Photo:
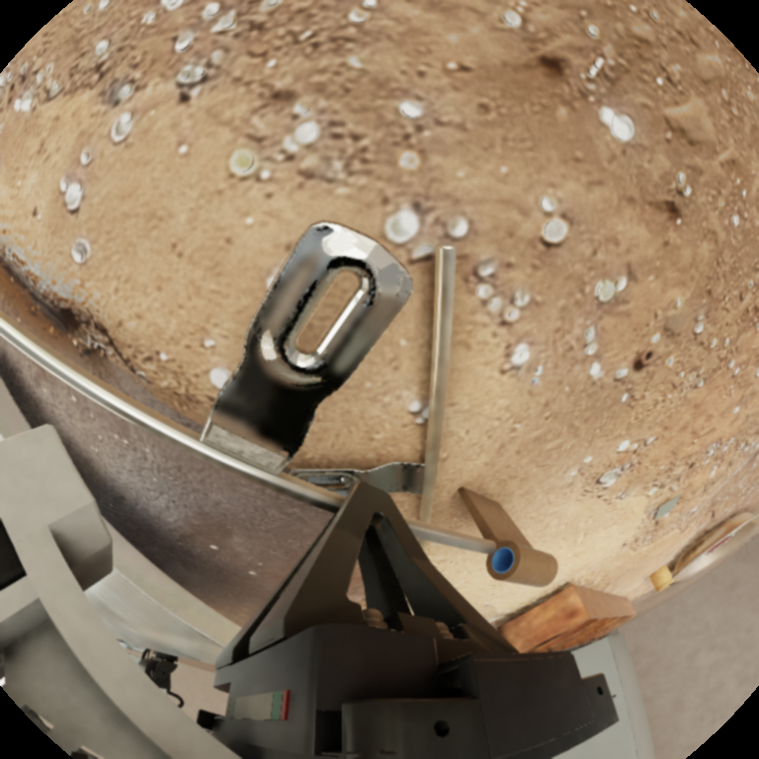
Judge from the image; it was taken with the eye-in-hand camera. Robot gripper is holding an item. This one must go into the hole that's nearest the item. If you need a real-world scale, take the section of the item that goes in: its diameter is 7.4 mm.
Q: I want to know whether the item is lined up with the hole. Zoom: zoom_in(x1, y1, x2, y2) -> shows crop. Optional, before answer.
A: zoom_in(420, 500, 520, 600)
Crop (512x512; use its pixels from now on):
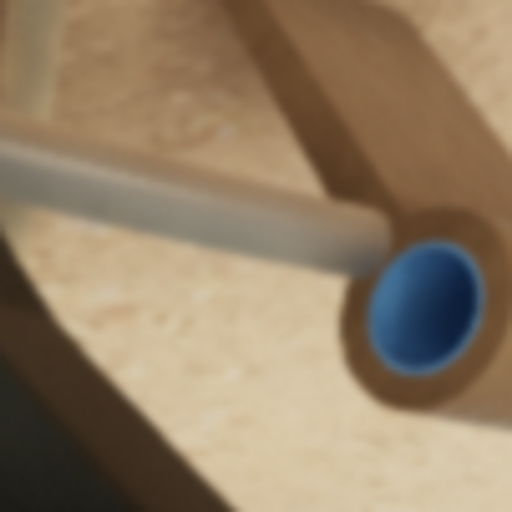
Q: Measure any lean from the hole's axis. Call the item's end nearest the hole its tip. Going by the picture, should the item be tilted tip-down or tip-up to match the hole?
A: tip-down
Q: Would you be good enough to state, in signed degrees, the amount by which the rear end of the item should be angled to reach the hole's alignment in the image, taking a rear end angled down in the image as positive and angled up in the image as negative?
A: -3°
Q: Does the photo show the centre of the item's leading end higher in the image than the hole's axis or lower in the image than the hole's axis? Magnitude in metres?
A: Higher, 0.0045 m
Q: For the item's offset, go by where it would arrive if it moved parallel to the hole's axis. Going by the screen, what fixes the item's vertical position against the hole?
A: Bring it lower
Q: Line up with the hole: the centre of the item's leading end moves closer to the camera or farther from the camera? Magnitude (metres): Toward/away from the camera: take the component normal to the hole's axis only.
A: Closer, 0.0049 m
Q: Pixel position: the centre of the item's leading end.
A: (368, 245)
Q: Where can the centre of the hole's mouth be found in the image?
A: (424, 307)
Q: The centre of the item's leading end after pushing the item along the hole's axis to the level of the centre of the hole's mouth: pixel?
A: (403, 256)
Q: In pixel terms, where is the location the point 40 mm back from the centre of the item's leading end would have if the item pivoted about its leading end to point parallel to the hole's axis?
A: (97, 153)
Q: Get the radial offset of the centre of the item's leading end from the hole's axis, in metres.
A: 0.0067 m
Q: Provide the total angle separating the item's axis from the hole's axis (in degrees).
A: 3°
